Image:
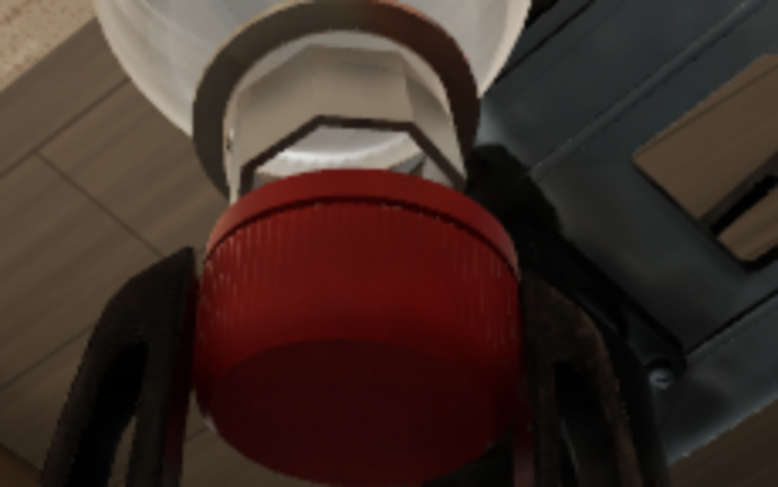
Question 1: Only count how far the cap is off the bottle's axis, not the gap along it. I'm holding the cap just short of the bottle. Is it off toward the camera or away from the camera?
It's off toward the camera.
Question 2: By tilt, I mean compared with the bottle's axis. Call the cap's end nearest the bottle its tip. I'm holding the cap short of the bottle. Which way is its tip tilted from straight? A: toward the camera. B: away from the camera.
A
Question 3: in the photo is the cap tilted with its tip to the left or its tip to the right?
right
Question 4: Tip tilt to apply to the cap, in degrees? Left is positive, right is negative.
+9°
